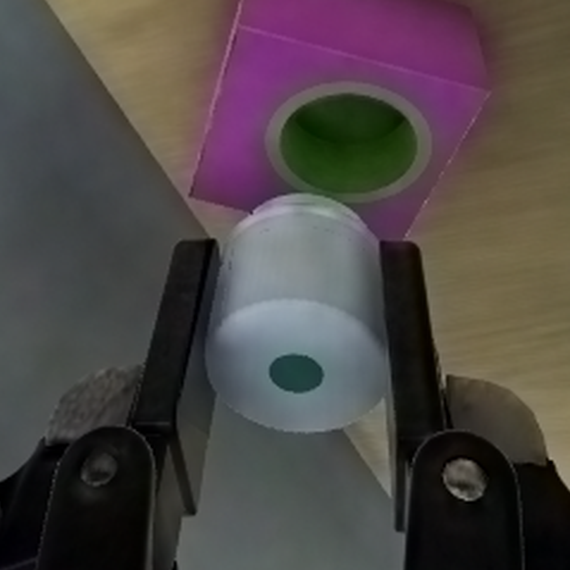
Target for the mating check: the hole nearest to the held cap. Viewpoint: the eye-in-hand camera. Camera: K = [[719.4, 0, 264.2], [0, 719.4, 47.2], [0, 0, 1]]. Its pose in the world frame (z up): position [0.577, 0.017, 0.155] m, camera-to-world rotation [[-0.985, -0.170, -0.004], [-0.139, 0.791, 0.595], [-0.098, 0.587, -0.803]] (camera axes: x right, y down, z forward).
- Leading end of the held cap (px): (305, 246)
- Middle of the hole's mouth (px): (347, 146)
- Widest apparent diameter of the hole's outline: 138 px
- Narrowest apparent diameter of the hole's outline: 100 px
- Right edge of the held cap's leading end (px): (372, 250)
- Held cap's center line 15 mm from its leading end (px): (300, 306)
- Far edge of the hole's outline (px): (345, 193)
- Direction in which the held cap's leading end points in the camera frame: [0.10, -0.45, 0.89]
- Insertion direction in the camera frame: [0.10, -0.59, 0.80]
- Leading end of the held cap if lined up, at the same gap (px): (346, 263)
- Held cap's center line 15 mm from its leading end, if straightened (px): (300, 316)
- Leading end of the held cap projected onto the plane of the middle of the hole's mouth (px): (312, 131)
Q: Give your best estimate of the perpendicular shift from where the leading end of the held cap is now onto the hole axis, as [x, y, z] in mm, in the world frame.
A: [-8.7, 2.7, 0.0]
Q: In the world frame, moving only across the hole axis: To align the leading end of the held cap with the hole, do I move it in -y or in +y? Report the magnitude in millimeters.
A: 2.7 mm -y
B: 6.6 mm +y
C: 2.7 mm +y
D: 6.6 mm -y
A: C
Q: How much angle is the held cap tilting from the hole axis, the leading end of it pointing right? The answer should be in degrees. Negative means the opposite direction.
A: -0.1
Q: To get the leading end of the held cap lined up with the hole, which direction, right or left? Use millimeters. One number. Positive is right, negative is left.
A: 8.1
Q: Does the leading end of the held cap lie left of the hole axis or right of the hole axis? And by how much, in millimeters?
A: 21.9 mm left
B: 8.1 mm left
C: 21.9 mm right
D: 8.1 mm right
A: B
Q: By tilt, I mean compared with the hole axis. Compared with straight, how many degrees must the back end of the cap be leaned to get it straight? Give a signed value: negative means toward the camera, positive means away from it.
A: +9.5°
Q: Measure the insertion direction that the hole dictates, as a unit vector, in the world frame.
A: [0.00, 0.00, -1.00]
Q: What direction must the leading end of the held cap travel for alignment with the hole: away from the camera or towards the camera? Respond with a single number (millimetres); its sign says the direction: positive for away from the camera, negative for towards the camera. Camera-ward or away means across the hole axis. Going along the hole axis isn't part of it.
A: 4.1
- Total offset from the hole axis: 9.1 mm
